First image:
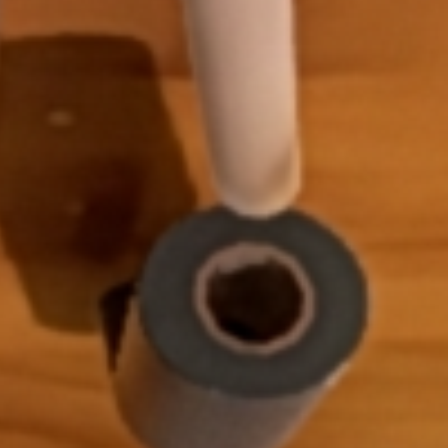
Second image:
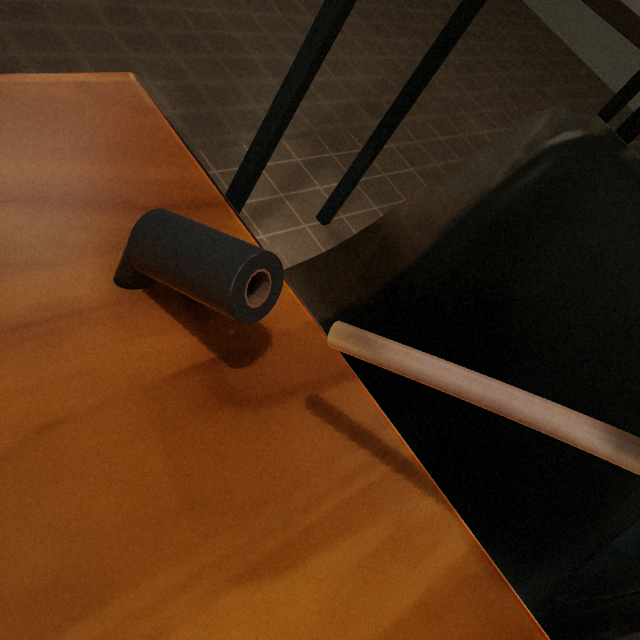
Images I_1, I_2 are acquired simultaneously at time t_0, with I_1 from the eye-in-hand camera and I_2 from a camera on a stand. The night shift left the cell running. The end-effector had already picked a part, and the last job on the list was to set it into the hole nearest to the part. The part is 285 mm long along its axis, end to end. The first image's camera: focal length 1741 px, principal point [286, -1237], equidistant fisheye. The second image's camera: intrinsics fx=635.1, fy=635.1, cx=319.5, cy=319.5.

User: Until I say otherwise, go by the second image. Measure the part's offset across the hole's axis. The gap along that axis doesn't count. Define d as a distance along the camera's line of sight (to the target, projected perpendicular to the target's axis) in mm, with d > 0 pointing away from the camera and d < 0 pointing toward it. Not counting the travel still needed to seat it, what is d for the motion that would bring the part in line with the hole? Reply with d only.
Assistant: -5

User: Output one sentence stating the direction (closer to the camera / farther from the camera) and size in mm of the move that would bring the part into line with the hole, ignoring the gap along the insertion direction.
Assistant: Move it 5 mm closer to the camera.

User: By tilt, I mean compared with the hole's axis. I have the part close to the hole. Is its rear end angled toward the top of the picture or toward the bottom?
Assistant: Top

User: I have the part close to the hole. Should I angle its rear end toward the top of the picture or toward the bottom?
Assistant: Bottom

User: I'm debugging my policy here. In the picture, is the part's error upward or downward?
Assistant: Downward

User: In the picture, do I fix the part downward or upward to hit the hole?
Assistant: Fix it upward in the picture.

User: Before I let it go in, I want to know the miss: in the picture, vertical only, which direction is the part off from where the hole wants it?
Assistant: Down

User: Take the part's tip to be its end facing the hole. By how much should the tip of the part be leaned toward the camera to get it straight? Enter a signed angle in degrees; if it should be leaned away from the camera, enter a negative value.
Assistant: -7°
